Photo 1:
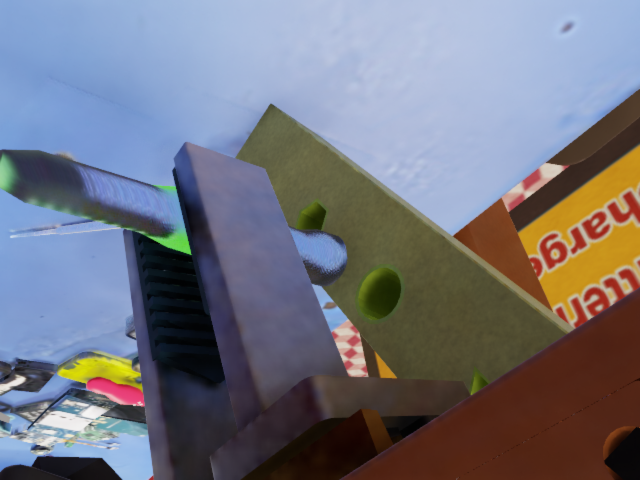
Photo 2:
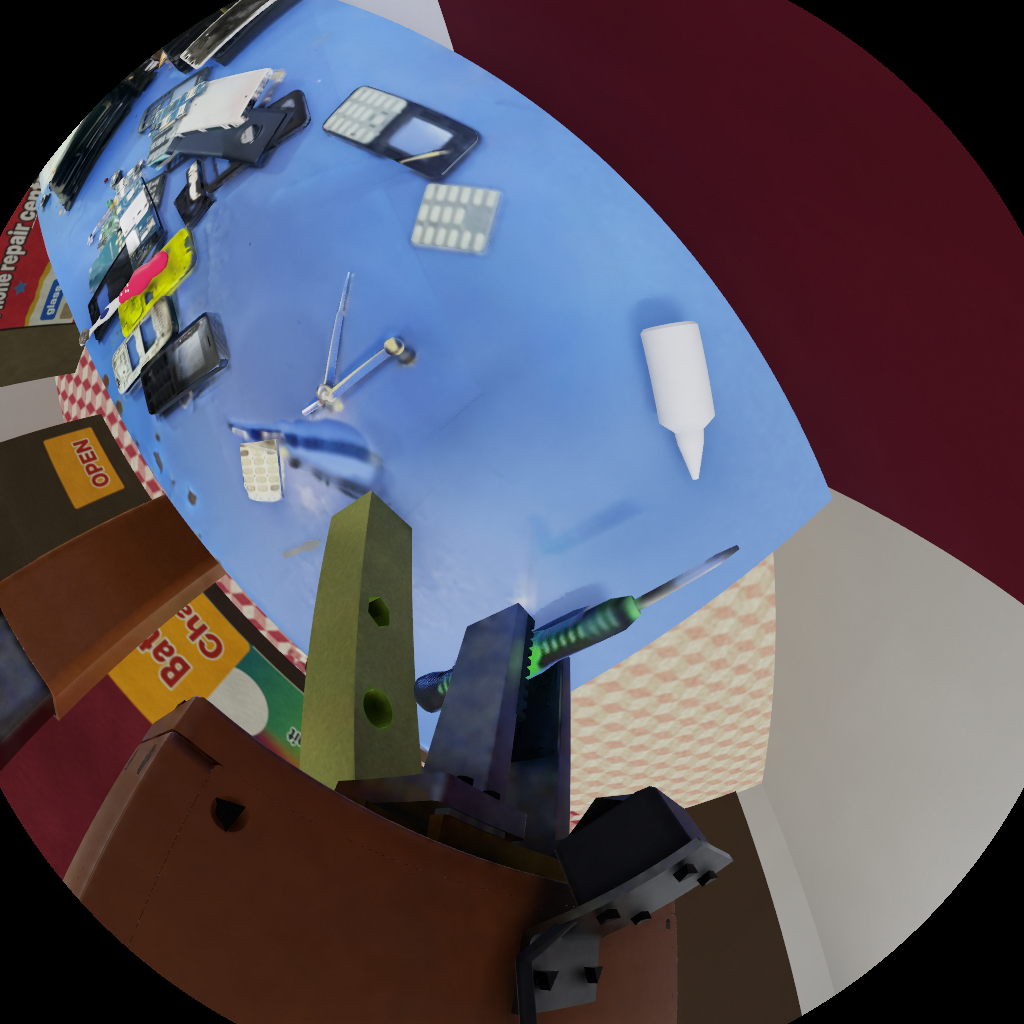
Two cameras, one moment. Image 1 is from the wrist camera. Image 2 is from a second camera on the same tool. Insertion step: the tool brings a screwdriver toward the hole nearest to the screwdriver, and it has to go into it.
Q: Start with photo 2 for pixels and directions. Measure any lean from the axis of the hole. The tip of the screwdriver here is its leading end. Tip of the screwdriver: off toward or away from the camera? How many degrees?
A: Away, 7.2°
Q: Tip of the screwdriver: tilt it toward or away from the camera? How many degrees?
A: Toward, 7.2°
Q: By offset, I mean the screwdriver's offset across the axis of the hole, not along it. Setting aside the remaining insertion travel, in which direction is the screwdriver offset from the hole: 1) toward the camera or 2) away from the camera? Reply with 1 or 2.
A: 2
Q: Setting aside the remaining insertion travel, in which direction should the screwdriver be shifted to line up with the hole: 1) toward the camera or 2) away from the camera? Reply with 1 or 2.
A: 1
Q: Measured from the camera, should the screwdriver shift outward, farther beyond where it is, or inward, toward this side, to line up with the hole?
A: Inward
